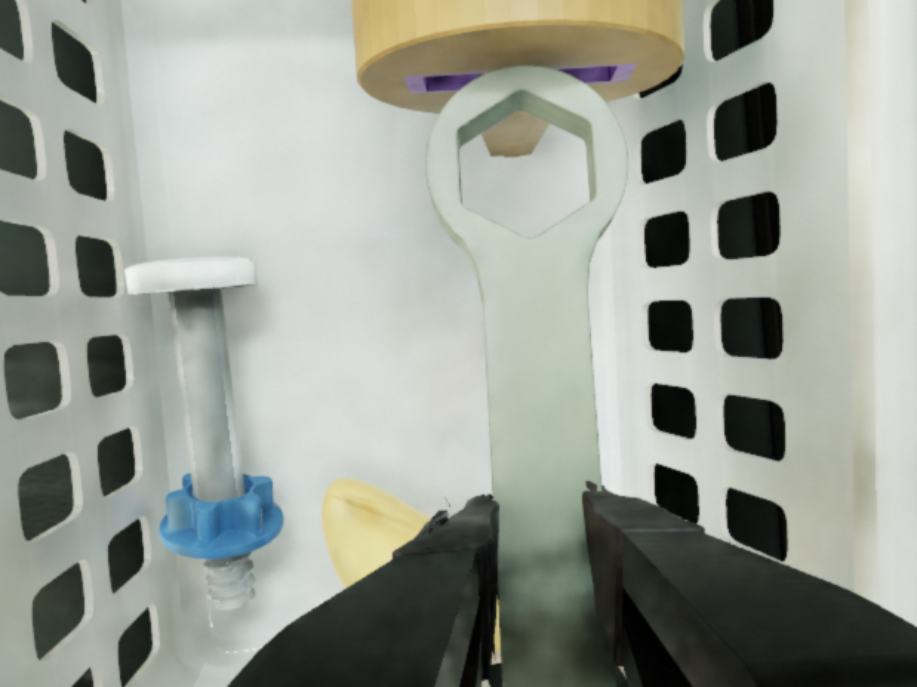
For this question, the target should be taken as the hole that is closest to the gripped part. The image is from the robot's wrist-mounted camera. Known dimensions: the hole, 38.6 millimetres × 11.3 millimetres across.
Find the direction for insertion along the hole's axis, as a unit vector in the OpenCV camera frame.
[-0.05, -0.99, -0.09]
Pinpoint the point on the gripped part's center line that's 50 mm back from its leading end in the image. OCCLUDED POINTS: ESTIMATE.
[535, 339]
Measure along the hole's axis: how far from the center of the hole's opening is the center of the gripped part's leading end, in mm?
2.8 mm
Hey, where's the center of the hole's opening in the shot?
[519, 79]
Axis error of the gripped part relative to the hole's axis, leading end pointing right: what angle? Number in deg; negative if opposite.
0
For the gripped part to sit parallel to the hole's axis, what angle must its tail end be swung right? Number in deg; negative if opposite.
0
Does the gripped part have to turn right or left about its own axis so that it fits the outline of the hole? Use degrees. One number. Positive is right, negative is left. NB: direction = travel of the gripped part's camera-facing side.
-1
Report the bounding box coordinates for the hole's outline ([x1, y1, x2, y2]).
[422, 65, 618, 91]
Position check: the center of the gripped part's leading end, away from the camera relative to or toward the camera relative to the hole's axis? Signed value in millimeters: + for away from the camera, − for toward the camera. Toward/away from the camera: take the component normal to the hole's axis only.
-12.6
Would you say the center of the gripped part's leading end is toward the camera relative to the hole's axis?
Yes
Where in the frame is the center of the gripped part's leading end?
[520, 76]
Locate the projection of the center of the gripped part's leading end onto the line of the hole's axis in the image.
[520, 93]
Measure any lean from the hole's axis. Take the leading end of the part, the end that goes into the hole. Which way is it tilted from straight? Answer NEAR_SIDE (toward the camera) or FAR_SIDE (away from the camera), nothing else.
FAR_SIDE
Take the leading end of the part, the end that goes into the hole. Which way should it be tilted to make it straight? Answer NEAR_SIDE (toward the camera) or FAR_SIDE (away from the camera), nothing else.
NEAR_SIDE
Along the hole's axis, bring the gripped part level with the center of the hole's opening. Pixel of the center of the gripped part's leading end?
[519, 60]
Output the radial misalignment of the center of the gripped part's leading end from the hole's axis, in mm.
12.6 mm
